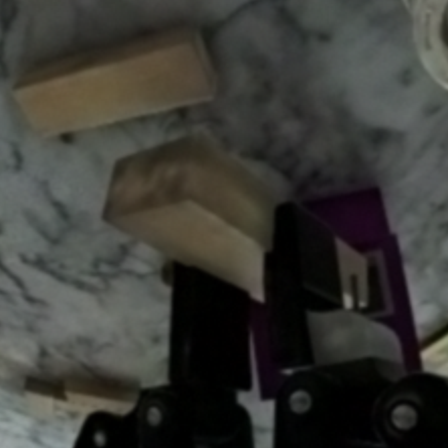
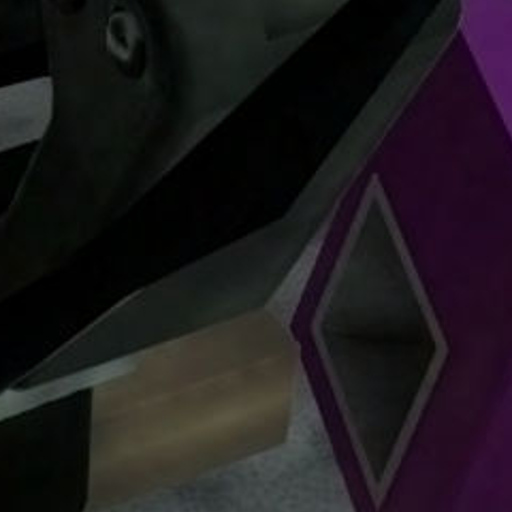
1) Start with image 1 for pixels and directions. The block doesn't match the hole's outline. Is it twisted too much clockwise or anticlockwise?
clockwise
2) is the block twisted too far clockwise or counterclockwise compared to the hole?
clockwise
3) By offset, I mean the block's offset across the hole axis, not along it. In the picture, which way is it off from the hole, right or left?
left
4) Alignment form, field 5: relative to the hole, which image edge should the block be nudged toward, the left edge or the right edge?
Right edge
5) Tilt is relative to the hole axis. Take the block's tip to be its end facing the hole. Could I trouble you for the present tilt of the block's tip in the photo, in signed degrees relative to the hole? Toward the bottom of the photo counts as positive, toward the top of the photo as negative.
+14°
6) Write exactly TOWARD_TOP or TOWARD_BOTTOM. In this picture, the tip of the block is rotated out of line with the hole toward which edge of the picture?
TOWARD_BOTTOM
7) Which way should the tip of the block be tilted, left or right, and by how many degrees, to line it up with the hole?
Left, 22 degrees
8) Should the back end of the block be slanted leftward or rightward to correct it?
It should be slanted rightward.
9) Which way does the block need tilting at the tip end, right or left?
Left
